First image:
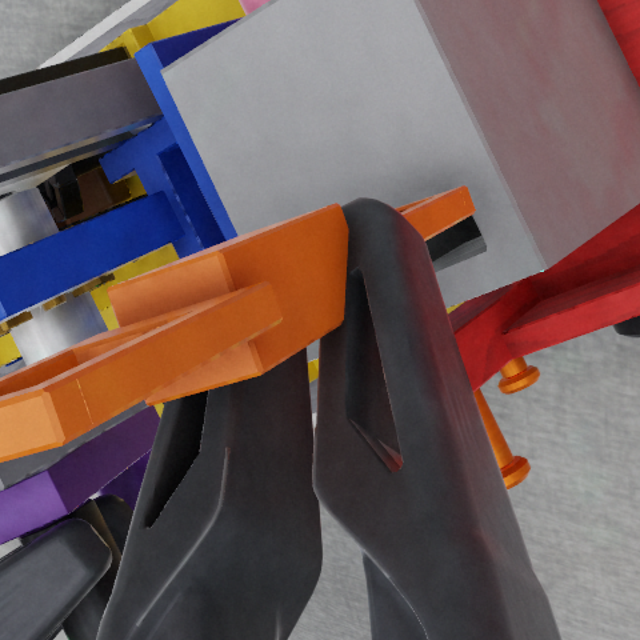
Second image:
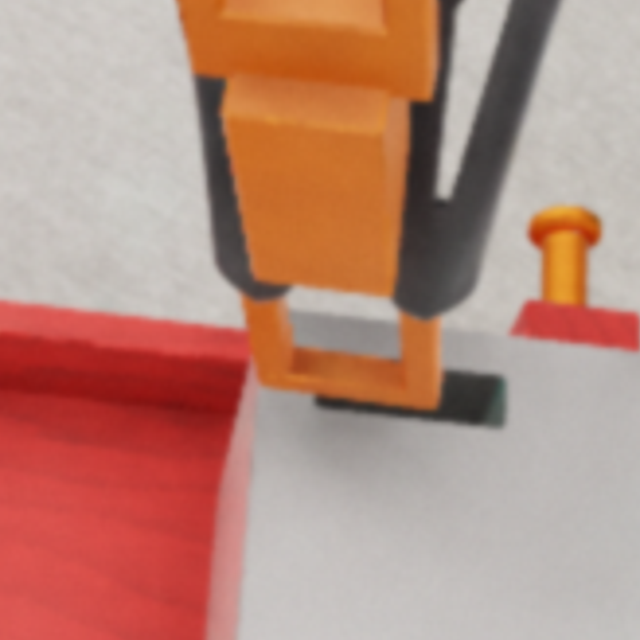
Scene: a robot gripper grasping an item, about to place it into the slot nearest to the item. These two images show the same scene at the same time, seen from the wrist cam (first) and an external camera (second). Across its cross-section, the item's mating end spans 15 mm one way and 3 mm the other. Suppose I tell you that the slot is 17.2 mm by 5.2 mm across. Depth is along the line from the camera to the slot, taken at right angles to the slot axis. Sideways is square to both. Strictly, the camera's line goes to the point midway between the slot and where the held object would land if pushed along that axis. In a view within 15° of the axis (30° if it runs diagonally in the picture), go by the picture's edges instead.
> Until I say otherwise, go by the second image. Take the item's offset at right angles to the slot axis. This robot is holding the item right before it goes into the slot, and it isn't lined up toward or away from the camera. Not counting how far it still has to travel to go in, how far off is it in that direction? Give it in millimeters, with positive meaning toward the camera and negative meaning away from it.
+6.0 mm

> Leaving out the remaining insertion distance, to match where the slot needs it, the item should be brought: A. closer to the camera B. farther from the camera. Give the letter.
B

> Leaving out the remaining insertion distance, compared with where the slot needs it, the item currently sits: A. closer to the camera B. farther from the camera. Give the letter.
A

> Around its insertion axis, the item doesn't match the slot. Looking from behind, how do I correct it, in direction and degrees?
Counter-clockwise by 6°

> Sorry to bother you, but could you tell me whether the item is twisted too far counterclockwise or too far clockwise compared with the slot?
Clockwise

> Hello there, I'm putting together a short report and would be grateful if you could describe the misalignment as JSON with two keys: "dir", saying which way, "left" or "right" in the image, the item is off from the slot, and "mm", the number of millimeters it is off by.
{"dir": "left", "mm": 5.1}

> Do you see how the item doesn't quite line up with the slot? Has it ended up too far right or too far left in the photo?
It's ended up too far left.

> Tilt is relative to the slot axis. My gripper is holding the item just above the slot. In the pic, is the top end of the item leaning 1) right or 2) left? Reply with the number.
2

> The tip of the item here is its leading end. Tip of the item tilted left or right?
Right

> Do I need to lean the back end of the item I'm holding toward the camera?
No.

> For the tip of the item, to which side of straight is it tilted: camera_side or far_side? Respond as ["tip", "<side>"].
["tip", "far_side"]
